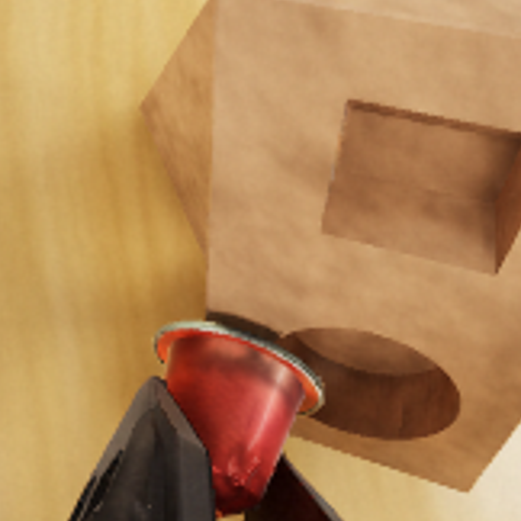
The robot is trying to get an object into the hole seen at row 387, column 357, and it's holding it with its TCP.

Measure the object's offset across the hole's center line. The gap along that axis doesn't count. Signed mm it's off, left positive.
24.5 mm
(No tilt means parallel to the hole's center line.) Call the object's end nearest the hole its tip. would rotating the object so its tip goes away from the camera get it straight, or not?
yes
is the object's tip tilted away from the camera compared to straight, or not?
no
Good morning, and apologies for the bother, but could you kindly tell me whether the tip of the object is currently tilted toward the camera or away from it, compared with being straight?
Toward
